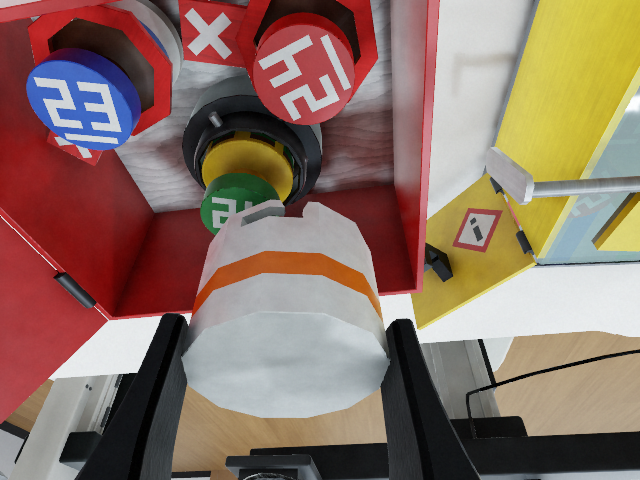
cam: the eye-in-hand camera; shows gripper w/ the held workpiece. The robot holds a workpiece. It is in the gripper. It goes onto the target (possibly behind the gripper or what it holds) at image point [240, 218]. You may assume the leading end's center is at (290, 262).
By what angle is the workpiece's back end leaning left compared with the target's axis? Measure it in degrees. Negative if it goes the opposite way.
-0.9
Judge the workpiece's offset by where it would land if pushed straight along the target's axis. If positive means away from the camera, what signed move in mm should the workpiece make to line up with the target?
-2.0 mm
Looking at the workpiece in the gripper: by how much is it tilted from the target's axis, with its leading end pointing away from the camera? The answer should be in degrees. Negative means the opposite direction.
5.2
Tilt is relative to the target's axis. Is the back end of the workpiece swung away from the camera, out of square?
No
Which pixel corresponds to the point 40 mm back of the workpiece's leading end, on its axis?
(287, 350)
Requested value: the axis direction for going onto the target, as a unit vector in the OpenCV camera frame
[0.00, -0.73, 0.68]
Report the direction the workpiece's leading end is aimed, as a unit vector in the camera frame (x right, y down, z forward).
[-0.03, -0.67, 0.74]
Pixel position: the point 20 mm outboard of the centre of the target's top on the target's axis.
(233, 254)
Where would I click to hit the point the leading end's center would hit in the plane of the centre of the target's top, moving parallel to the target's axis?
(292, 228)
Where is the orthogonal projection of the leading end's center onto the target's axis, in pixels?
(233, 252)
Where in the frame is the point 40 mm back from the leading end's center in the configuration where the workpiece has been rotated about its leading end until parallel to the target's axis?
(284, 356)
